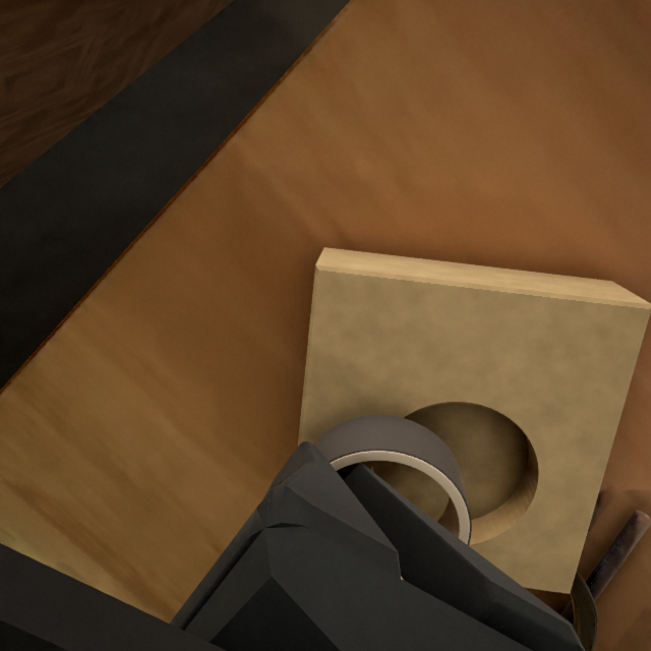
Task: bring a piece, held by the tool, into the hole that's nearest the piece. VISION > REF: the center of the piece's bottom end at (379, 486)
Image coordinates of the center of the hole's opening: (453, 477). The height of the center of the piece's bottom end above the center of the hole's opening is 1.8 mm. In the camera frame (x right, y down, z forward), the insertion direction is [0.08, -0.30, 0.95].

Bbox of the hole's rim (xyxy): [371, 402, 538, 545]
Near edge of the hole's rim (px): (446, 402)
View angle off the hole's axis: 33°
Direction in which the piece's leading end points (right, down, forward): [0.09, -0.32, 0.94]
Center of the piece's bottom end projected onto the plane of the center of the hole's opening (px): (379, 483)

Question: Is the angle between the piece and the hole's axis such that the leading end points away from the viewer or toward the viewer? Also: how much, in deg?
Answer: 1° toward

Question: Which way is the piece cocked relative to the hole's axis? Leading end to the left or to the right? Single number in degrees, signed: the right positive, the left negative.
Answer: 0
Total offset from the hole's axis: 20 mm
